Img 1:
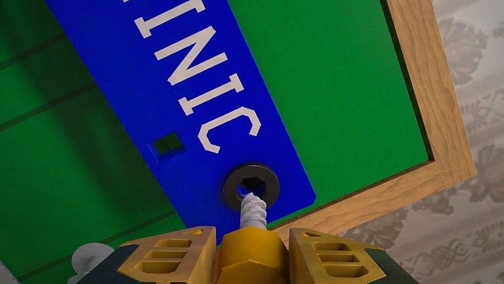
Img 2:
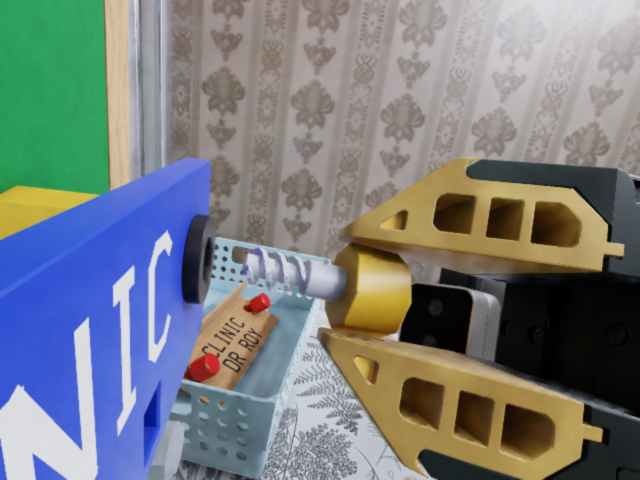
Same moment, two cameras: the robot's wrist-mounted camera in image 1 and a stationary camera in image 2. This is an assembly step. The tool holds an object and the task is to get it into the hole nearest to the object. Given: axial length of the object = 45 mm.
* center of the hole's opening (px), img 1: (251, 190)
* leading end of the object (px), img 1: (253, 201)
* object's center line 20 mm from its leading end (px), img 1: (252, 235)
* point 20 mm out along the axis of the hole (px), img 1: (257, 217)
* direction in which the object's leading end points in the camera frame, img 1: [0.02, -0.54, 0.84]
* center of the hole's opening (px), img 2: (207, 259)
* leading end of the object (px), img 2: (244, 263)
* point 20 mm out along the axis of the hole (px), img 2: (282, 266)
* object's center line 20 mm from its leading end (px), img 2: (313, 279)
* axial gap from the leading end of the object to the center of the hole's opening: 9.7 mm
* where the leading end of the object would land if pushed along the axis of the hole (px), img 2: (207, 260)
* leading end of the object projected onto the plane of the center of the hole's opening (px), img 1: (251, 188)
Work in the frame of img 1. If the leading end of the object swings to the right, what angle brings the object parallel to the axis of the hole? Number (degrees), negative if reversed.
-8.2
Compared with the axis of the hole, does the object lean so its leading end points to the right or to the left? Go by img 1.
right
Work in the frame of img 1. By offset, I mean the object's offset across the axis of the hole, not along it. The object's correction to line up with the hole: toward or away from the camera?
Away
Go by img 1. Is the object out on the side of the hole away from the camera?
No
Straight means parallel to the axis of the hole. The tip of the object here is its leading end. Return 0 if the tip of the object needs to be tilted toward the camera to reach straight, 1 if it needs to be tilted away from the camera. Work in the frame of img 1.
1
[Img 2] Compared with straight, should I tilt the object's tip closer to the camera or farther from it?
Farther from the camera.
